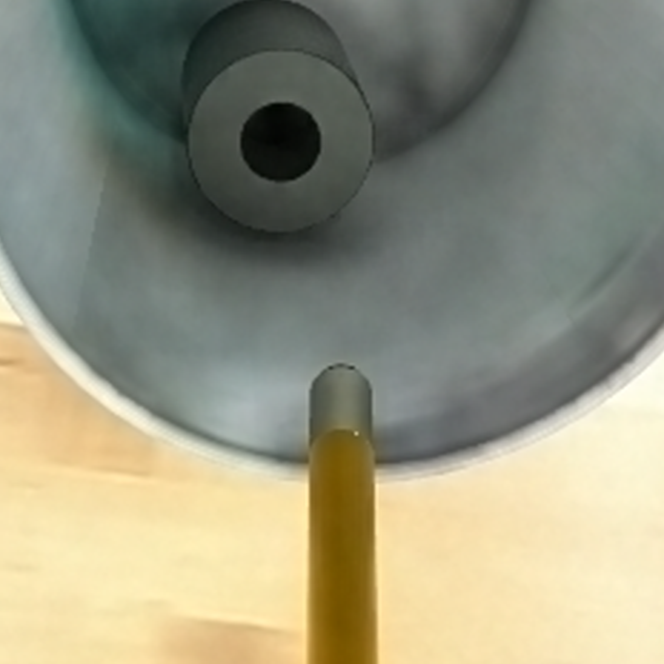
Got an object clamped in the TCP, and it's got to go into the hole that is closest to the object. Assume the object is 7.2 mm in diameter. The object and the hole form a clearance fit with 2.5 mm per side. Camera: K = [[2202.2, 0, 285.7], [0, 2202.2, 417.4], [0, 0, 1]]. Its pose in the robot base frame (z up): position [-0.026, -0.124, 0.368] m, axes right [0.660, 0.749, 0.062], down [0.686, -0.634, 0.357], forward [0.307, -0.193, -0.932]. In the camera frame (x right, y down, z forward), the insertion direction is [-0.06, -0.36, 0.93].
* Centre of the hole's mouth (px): [280, 142]
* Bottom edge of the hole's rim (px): [280, 182]
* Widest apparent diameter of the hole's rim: 82 px
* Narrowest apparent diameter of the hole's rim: 79 px
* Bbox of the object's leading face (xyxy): [314, 361, 367, 406]
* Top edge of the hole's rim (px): [280, 101]
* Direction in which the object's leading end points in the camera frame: [0.02, -0.54, 0.84]
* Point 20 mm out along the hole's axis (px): [289, 176]
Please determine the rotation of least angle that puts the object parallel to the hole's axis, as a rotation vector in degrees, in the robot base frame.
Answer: [-11, -6, 0]
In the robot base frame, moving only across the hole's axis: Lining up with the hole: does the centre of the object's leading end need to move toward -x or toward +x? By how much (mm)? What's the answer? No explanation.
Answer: -x, 8 mm
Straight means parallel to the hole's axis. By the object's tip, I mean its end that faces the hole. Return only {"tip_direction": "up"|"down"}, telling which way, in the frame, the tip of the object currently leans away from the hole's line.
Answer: {"tip_direction": "up"}
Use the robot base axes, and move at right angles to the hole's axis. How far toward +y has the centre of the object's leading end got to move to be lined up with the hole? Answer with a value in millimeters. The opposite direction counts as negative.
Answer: 4
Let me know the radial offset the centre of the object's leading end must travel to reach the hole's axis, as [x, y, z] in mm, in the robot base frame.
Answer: [-7.8, 4.1, 0.0]
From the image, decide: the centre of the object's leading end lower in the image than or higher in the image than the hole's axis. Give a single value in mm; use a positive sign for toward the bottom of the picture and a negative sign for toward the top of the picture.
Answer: 9
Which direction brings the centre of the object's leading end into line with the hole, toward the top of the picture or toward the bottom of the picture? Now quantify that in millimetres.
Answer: Up, 9 mm
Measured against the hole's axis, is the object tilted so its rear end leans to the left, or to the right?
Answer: Left
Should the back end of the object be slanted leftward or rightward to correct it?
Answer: It should be slanted rightward.
